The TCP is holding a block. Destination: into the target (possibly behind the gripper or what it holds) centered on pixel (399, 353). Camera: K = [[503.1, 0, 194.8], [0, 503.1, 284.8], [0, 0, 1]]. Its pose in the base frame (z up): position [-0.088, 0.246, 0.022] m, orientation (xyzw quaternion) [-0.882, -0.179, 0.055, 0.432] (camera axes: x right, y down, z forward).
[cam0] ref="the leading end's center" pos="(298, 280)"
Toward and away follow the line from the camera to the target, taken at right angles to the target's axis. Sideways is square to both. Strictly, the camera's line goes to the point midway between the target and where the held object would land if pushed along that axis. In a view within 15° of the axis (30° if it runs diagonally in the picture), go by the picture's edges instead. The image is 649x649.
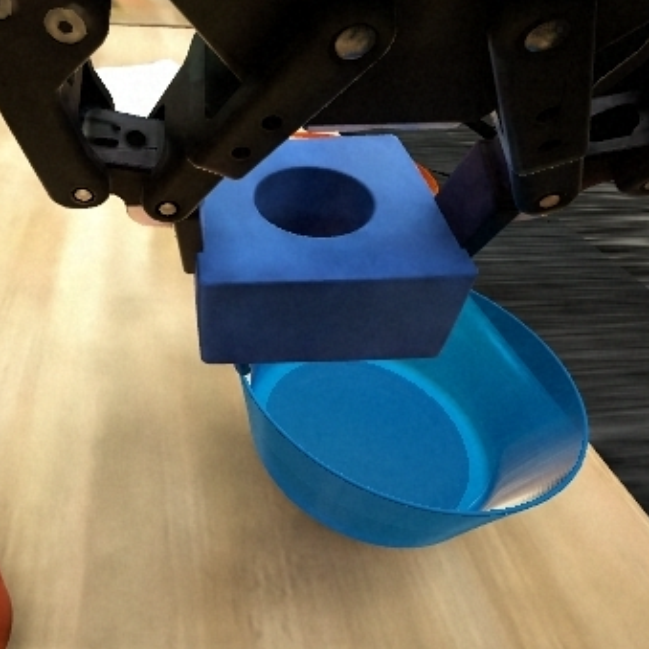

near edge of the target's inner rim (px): (373, 490)
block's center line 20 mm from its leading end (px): (305, 238)
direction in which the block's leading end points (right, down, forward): [0.03, 0.72, 0.70]
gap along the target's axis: 15.7 mm
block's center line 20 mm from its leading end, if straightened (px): (309, 234)
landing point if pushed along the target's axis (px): (291, 312)
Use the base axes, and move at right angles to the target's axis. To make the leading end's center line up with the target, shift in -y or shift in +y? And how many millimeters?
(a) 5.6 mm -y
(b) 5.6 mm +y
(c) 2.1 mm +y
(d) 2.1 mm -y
a
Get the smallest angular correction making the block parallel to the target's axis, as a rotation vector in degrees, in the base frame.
[-7, 3, 0]
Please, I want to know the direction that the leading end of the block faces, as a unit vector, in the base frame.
[0.05, 0.12, -0.99]
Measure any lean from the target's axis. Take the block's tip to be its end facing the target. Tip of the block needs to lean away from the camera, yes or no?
No
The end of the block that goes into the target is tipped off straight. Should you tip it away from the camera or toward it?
toward
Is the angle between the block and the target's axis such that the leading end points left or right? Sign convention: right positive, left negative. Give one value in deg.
+2
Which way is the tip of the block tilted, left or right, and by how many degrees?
Right, 2 degrees
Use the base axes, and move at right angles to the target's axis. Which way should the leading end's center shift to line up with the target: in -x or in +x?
+x
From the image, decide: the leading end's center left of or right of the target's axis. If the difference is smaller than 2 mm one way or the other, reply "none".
left
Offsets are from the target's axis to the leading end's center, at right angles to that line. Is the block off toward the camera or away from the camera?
away from the camera
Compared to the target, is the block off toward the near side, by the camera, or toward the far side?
Toward the far side, 3.2 mm.
